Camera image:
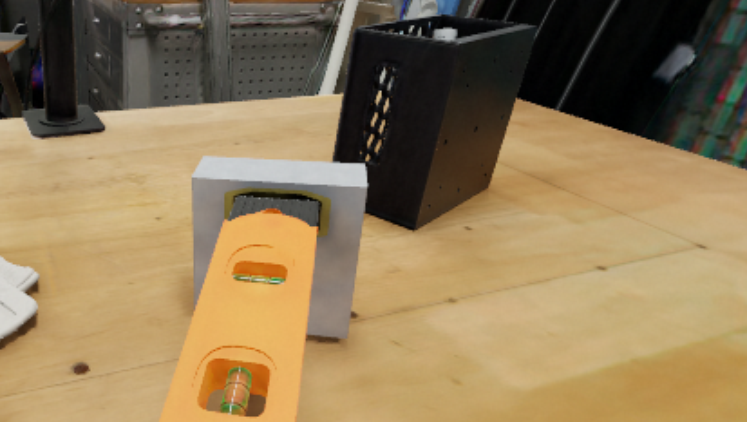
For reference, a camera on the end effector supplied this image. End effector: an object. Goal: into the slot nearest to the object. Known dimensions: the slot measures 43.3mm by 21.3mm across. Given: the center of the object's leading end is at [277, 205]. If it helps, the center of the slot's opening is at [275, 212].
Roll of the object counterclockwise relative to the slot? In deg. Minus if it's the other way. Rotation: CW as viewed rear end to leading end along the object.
0

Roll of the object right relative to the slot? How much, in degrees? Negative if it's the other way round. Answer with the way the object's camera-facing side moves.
0

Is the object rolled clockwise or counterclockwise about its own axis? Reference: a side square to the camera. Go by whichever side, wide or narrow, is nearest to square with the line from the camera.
Counterclockwise

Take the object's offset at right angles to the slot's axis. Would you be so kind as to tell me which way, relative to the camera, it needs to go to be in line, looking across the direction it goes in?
Away from the camera

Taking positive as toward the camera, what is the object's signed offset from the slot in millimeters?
+6.0 mm

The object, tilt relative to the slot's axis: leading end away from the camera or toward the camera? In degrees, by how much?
10 deg toward
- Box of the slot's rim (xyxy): [232, 191, 321, 233]
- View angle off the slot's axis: 25 deg
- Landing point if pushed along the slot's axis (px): [277, 201]
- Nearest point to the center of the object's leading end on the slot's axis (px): [275, 216]
